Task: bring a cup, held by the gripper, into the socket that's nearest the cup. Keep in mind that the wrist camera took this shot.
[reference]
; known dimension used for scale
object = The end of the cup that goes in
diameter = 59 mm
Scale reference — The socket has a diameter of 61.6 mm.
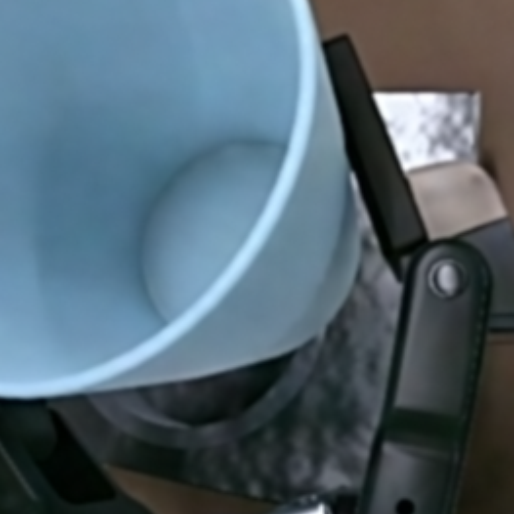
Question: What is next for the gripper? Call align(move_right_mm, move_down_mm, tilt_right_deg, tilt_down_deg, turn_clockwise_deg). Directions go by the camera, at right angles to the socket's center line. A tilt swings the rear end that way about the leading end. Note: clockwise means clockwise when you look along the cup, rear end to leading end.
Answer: align(-19.6, 10.6, 0, -3, 0)
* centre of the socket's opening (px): (185, 306)
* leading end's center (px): (245, 247)
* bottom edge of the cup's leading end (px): (248, 363)
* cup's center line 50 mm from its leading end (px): (149, 184)
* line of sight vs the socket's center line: 26.1°
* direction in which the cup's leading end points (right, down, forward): [0.34, 0.35, 0.87]
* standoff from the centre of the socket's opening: 11.1 mm
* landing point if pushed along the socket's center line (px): (260, 258)
